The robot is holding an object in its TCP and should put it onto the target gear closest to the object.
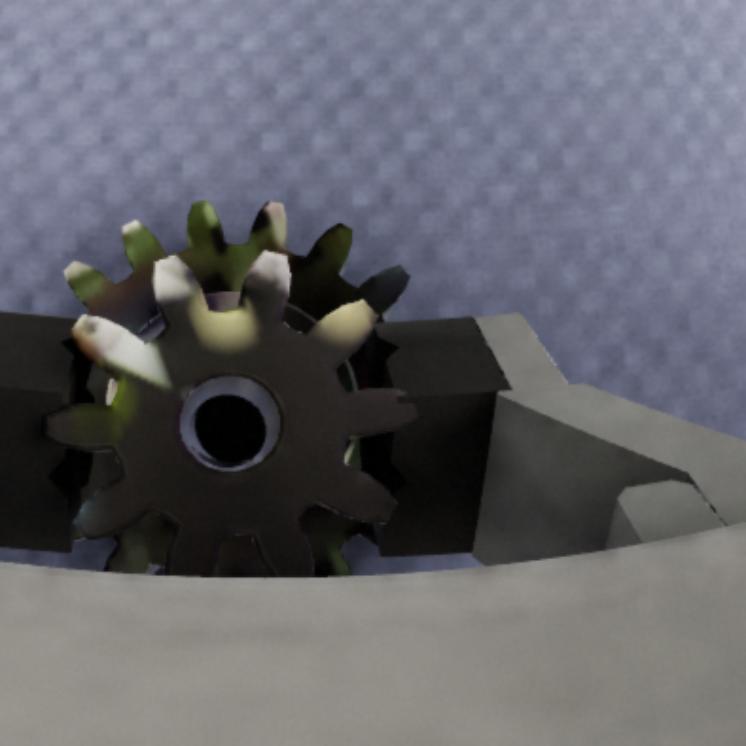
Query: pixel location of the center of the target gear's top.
(231, 408)

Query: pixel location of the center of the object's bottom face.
(227, 431)

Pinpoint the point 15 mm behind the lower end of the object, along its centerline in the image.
(228, 426)

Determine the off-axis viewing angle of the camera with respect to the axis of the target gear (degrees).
5

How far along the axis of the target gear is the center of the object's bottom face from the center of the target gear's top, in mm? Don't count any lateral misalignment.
Unclear when looking along the axis: roughly 0 to 8 mm. A side view would help.

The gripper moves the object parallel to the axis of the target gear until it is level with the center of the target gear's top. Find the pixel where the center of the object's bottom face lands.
(228, 432)

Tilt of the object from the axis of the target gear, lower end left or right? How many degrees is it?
3° left

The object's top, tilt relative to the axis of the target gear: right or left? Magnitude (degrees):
3° right

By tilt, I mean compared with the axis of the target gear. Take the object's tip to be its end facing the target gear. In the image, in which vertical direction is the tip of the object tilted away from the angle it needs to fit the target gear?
Up

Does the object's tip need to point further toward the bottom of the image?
Yes

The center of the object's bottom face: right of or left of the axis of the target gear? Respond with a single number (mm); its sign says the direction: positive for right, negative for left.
-0.3

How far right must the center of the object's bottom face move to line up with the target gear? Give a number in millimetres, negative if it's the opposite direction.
0.3

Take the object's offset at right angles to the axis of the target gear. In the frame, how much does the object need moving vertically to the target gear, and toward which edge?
2.7 mm, toward the top edge

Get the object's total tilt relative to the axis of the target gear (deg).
4
